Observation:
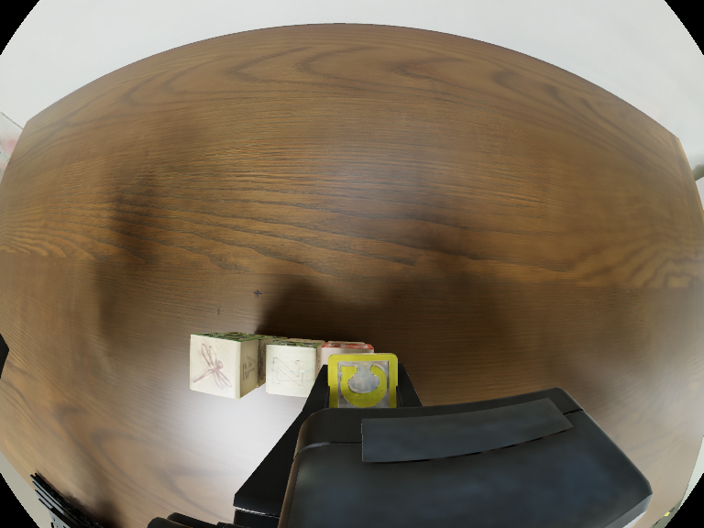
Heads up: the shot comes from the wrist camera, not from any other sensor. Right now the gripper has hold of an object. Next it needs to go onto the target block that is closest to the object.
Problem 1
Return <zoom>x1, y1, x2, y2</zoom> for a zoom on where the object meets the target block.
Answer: <zoom>300, 300, 450, 450</zoom>
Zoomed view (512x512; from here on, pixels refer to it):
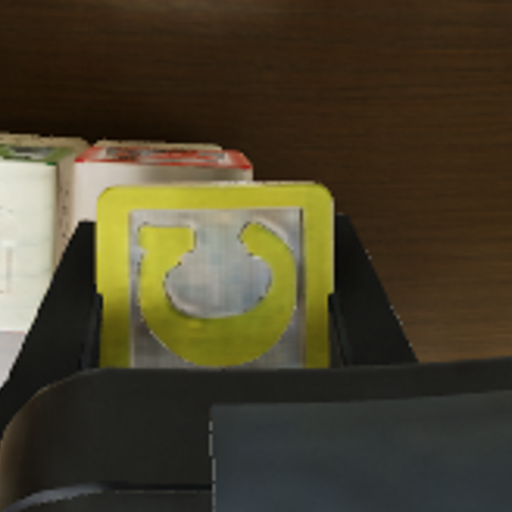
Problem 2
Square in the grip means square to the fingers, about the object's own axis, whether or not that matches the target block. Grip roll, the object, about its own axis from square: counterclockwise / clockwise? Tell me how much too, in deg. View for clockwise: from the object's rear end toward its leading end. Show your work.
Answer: Across its leading end, its midline runs from [110, 276] to [303, 273]
Square in the fingers, that would run from [110, 274] to [303, 275]
So it's rolled about 1° counterclockwise
Answer: counterclockwise, 1 degree
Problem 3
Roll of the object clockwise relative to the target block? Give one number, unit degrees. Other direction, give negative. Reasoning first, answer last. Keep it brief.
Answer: Across its leading end, its midline runs from [110, 276] to [303, 273]
Matched to the target block, that would run from [110, 272] to [303, 278]
So it's rolled about 3° counterclockwise
Answer: -3
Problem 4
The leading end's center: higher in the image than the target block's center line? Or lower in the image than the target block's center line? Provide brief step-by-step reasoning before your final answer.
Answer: Leading end at [207, 276], target block at [159, 252]
Gap along the axis ≈ 9.8 mm
Pushed straight on, it lands at [205, 264]
Its miss has a component of 11.7 px toward the bottom of the picture
Scale that way ≈ 5.79 px/mm
Offset = 11.7 / 5.79 = 2.0 mm
Answer: lower
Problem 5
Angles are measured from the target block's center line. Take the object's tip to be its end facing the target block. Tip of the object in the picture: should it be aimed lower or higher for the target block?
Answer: higher
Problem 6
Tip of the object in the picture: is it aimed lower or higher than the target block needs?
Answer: lower
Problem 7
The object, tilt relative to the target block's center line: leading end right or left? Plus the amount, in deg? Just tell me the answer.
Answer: left, 1 degree
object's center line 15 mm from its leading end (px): [211, 287]
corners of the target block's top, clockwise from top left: [75, 158], [251, 165], [243, 341], [69, 333]
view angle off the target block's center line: 11 degrees
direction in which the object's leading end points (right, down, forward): [-0.01, 0.30, 0.95]
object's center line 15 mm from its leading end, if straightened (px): [210, 299]
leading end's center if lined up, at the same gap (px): [158, 264]
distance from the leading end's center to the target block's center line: 7.9 mm
